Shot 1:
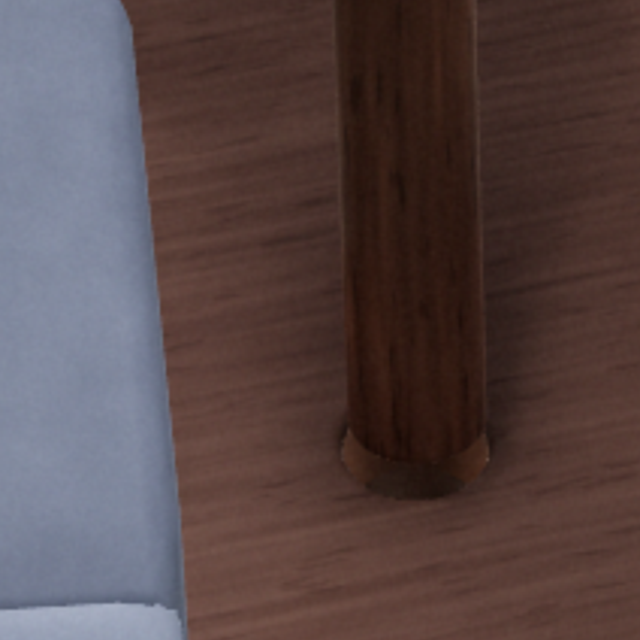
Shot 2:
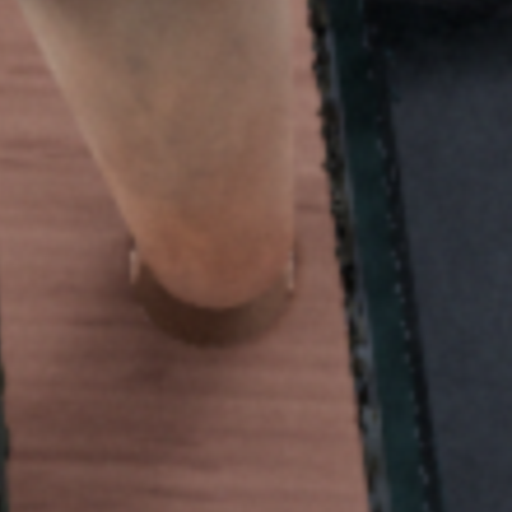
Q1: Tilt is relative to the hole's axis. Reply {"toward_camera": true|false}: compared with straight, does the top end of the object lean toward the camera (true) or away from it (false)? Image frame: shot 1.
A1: {"toward_camera": false}
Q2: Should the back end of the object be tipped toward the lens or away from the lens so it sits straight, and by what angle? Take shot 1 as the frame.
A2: Toward the lens, 10°
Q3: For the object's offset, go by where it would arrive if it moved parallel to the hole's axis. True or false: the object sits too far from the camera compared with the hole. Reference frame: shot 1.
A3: False
